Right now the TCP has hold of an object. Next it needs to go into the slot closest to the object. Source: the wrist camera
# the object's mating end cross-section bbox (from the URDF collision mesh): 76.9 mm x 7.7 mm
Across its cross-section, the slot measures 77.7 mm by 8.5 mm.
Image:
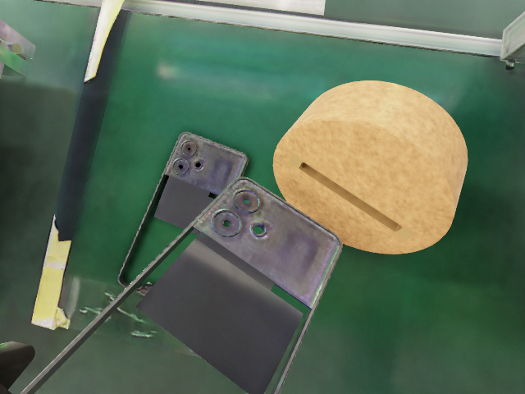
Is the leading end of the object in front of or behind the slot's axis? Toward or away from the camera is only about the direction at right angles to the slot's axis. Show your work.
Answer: Leading end at [290, 207], slot at [348, 196]
Gap along the axis ≈ 32.9 mm
Pushed straight in, it lands at [313, 173]
Its miss has a component of 2.2 px toward the viewer
Scale that way ≈ 0.96 px/mm
Offset = 2.2 / 0.96 = 2.3 mm
Answer: In front

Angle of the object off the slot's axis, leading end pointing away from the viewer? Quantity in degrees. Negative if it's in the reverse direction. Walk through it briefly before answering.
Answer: Leading end at [290, 207]
50 mm back along its center line: [248, 268]
If it were straight, that would be at [245, 273]
The difference has a component of 4.5 px toward the viewer
At about 0.6 px/mm, that's 4.5 / 0.6 = 7.5 mm
Its back end leans asin(7.5 / 50) = 9° that way, so its leading end points away from the viewer
Answer: 9

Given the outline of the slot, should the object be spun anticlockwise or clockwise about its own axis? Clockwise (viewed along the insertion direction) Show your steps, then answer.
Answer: Across its leading end, its midline runs from [245, 178] to [338, 238]
Matched to the slot, that would run from [245, 177] to [337, 239]
So it's rolled about 2° anticlockwise
Answer: Clockwise

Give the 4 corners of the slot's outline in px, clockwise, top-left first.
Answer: [302, 161], [403, 227], [395, 232], [298, 168]

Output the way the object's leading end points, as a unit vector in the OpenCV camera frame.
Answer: [0.49, -0.60, 0.63]

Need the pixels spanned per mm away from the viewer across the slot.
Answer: 1.0

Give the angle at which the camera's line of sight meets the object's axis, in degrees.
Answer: 49°
